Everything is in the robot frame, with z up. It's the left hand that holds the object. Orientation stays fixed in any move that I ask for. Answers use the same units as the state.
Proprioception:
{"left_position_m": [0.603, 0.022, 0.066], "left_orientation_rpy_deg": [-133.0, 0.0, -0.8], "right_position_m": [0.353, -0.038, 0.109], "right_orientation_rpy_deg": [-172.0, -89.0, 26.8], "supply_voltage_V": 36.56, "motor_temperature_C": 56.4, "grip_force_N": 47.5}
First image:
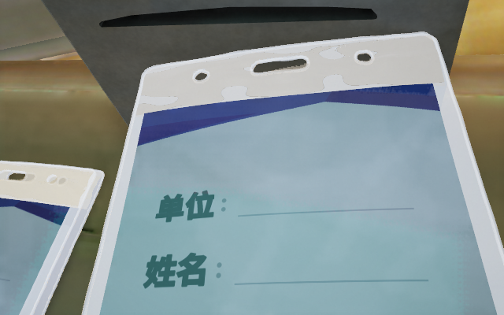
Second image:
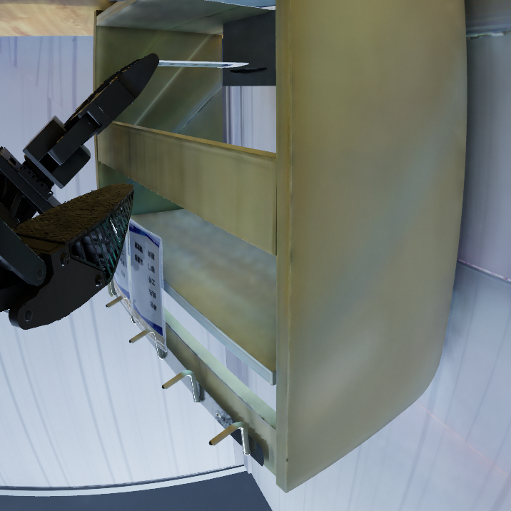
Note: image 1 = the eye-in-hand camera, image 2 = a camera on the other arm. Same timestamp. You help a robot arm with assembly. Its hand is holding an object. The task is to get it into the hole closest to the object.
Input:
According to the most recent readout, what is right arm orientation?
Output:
[-172.0, -89.0, 26.8]
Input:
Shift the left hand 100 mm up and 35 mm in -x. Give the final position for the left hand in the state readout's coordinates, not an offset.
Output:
[0.568, 0.022, 0.166]
